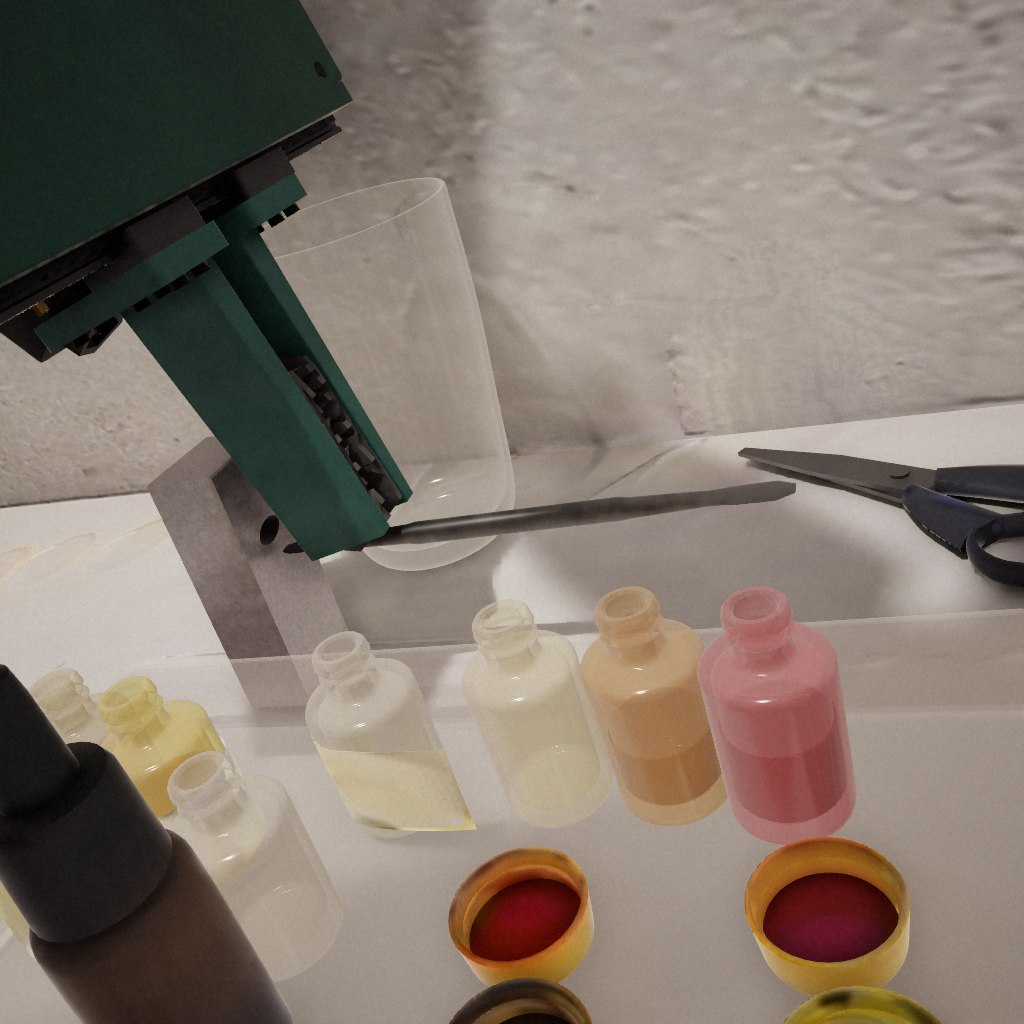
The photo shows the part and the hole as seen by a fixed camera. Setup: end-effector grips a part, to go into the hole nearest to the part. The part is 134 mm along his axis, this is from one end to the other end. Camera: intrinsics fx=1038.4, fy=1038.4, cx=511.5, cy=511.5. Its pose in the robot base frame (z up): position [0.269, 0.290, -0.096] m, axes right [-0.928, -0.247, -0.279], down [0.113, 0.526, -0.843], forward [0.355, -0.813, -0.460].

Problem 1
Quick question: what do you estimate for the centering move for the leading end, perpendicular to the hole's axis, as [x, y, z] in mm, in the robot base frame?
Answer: [0.0, 0.2, 6.3]
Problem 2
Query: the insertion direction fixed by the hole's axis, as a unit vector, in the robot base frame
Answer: [1.00, -0.03, 0.00]
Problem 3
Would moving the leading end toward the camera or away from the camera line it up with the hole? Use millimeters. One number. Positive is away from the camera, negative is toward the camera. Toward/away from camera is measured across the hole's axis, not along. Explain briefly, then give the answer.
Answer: Leading end at (286, 548), hole at (269, 530)
Gap along the axis ≈ 2.4 mm
Pushed straight in, it lands at (278, 549)
Its miss has a component of 7.4 px away from the camera
Scale that way ≈ 2.21 px/mm
Offset = 7.4 / 2.21 = 3.3 mm
So: -3.3
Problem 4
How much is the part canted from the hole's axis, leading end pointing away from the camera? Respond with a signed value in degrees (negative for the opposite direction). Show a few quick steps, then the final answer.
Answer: If it were straight, the part would be seen about 55° from end-on
It's seen about 55° from end-on
Its tail end leans 55 - 55 = 0°
So: 0
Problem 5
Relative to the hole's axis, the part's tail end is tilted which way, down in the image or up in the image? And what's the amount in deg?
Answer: up, 1°
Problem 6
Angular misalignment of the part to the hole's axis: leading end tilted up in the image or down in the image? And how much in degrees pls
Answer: down, 1°
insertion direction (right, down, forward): [-0.92, 0.10, 0.38]
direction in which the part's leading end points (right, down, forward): [-0.91, 0.11, 0.39]
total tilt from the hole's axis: 1°
